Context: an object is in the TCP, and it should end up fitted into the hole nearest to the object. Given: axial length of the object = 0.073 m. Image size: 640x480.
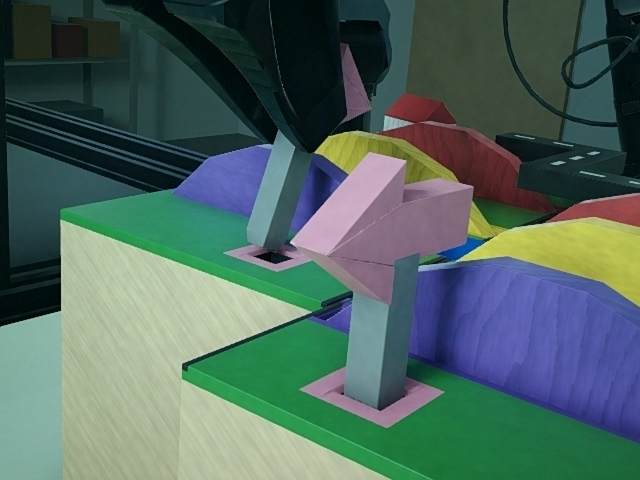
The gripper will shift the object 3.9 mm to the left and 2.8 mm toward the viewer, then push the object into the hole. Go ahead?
Not yet. That move goes the wrong way. Tilt the object's rear end 14 degrees to the left and 13 degrees toward the viewer, pivoting on its lower end. Twist it 5 degrees anticlockwise, as seen from its rear end. Move the object 3.9 mm to the right and 2.8 mm toward the viewer. Then push it straight in.

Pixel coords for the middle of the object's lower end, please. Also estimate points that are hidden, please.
(262, 246)

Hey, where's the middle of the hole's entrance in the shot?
(273, 254)

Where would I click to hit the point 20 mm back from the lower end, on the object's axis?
(280, 189)

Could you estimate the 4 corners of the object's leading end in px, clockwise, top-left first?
(245, 241), (262, 245), (279, 252), (262, 248)

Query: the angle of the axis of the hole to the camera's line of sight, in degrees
72 degrees

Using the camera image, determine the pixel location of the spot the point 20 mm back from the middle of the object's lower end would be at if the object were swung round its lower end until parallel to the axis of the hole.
(266, 188)

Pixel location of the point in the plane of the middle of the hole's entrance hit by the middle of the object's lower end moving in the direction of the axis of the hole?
(262, 251)

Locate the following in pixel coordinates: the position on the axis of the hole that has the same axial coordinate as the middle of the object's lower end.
(273, 250)
